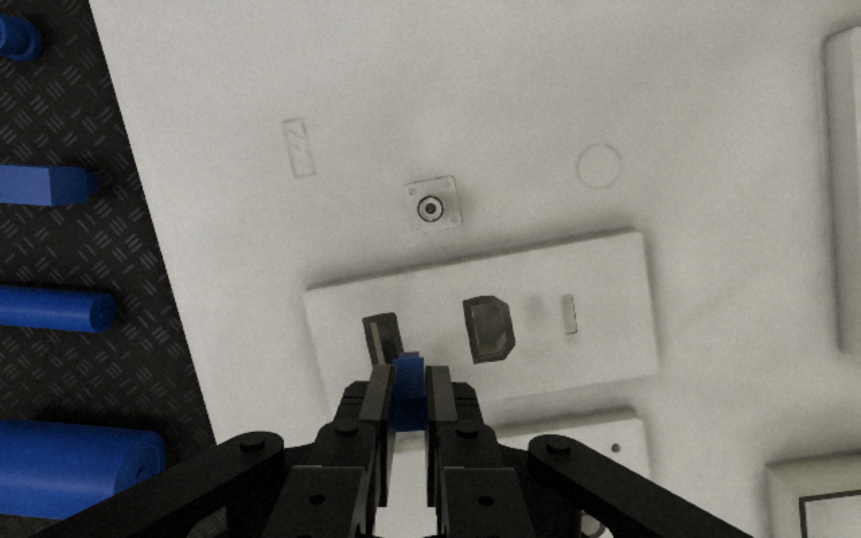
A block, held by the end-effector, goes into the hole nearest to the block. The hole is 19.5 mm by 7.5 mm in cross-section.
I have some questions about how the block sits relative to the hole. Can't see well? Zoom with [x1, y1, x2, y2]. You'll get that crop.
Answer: [340, 290, 480, 430]
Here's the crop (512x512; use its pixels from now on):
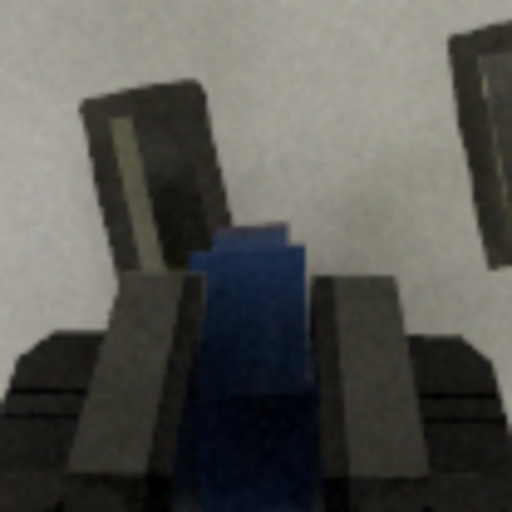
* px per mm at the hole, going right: 10.4
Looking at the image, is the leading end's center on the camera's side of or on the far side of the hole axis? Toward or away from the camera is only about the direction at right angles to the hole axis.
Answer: far side
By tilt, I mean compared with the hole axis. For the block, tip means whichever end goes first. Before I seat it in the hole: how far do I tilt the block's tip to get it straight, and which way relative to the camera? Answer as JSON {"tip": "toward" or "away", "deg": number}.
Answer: {"tip": "toward", "deg": 2}
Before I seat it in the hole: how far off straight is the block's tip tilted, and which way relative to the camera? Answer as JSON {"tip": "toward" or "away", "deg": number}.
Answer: {"tip": "away", "deg": 2}
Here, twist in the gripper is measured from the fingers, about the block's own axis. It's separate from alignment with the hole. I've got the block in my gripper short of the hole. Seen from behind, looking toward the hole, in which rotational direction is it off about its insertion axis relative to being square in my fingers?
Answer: Counter-clockwise
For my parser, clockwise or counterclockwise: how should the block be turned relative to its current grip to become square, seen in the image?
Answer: clockwise
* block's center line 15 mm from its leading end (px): (257, 394)
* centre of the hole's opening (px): (165, 208)
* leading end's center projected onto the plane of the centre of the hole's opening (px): (274, 265)
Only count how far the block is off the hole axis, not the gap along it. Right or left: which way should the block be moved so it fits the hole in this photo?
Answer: left
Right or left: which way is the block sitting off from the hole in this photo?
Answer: right
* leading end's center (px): (260, 323)
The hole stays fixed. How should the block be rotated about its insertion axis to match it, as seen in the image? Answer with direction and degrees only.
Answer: counterclockwise 6 degrees
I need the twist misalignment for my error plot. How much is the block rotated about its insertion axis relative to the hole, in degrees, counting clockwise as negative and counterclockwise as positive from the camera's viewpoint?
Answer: -6°
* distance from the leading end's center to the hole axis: 11.8 mm
